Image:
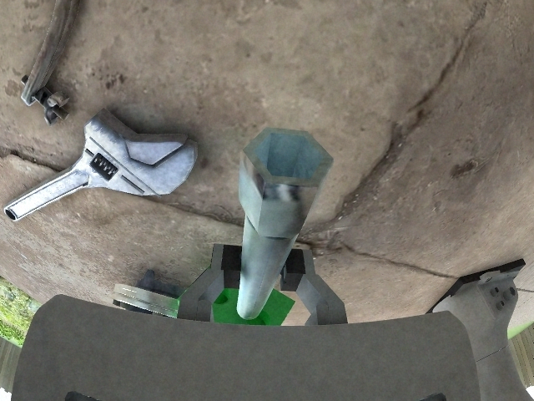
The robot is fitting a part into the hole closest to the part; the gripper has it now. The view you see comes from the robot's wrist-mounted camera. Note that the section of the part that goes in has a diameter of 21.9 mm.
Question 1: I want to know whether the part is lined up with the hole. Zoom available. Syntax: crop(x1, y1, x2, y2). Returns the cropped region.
crop(190, 240, 310, 360)
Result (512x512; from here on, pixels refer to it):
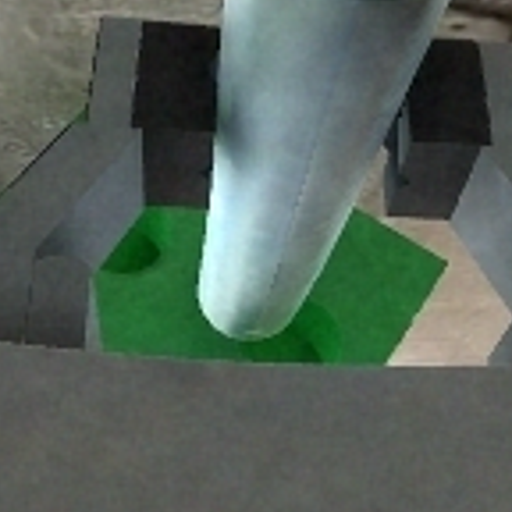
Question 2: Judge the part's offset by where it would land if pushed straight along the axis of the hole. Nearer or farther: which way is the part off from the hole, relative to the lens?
Farther
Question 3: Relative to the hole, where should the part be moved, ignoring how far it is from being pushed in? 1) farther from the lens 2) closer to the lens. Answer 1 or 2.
2
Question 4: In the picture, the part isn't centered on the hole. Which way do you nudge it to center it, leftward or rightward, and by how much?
Rightward, 12.3 mm
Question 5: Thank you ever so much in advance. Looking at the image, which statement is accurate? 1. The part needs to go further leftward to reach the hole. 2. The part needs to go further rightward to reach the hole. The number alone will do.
2
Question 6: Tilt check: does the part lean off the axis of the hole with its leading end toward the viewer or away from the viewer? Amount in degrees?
11 degrees away
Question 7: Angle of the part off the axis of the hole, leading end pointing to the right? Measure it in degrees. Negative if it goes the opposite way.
0
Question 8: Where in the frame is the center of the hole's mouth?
(290, 341)
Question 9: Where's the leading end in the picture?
(249, 292)
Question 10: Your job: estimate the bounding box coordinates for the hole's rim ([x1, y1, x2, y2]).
[239, 295, 341, 388]
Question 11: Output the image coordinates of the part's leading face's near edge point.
(230, 337)
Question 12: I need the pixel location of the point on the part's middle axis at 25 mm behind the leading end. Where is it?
(256, 264)
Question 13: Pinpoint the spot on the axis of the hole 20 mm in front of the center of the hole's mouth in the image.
(306, 307)
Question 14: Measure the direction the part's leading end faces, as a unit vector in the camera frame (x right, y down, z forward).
[-0.12, 0.59, 0.80]
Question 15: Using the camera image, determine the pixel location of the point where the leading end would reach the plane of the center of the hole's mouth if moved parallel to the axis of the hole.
(240, 316)
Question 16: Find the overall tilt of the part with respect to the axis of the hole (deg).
11
